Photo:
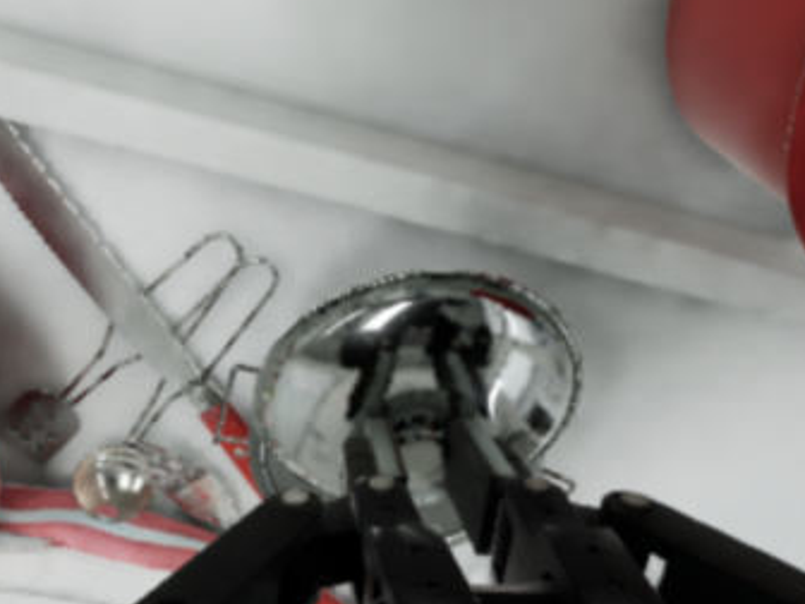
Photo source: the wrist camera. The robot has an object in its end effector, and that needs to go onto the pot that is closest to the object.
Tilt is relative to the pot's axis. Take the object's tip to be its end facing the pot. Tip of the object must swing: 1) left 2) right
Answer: 2
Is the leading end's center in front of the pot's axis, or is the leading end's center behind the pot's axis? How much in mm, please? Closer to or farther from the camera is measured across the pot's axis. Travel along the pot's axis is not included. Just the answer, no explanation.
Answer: In front, 29 mm
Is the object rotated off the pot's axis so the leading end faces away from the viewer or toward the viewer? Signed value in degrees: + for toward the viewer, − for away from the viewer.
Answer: +10
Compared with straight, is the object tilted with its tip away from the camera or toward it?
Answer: It's tilted with its tip toward the camera.
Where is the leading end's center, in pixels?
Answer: [413, 408]
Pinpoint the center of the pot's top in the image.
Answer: [393, 465]
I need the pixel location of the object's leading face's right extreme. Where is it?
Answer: [579, 389]
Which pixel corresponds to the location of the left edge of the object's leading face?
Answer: [257, 426]
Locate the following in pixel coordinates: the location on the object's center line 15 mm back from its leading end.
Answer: [418, 446]
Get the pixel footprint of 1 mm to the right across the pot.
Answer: 3.0
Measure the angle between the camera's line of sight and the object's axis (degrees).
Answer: 46 degrees
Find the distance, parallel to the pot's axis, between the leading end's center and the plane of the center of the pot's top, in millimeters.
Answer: 8 mm
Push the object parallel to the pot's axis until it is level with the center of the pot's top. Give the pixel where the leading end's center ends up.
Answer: [411, 392]
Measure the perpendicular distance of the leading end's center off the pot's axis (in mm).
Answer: 30 mm
